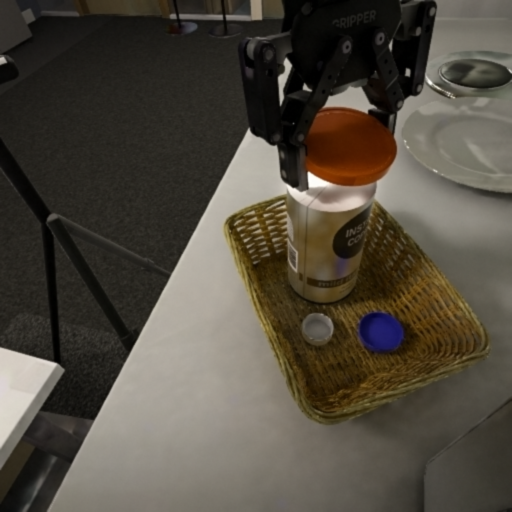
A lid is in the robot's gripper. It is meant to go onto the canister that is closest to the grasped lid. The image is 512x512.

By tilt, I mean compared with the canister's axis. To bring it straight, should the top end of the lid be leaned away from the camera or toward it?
Lean it 7 degrees away from the camera.
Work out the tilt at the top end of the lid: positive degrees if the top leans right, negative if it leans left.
+10°
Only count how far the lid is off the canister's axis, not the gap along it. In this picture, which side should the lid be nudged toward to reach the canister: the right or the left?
It should be nudged toward the left.
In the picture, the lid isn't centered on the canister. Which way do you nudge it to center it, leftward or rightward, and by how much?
Leftward, 6 mm
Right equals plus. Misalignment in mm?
6 mm
